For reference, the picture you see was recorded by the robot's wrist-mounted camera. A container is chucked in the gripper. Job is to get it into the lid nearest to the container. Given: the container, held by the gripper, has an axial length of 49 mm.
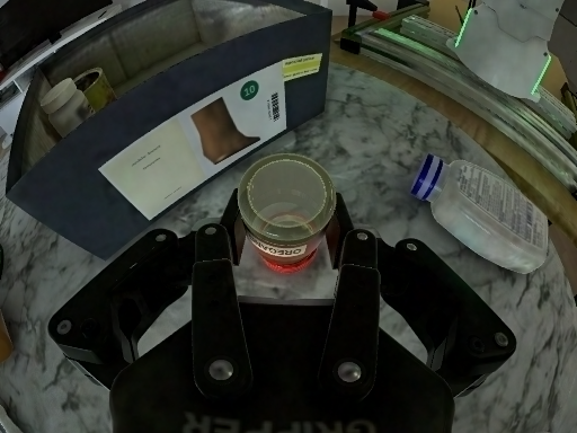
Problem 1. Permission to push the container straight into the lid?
Not yet. Tilt the container's top 4° to the left and 3° away from the viewer, pivoting on its lower end. Shift the container 1.5 mm to the right and 7.6 mm away from the viewer. Then slide it straight in.
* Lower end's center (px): (284, 231)
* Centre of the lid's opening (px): (287, 238)
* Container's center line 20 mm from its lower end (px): (285, 217)
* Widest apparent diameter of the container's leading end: 67 px
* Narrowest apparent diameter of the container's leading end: 62 px
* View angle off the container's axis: 22°
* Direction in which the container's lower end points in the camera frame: [-0.04, 0.42, 0.91]
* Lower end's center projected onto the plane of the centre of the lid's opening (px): (286, 248)
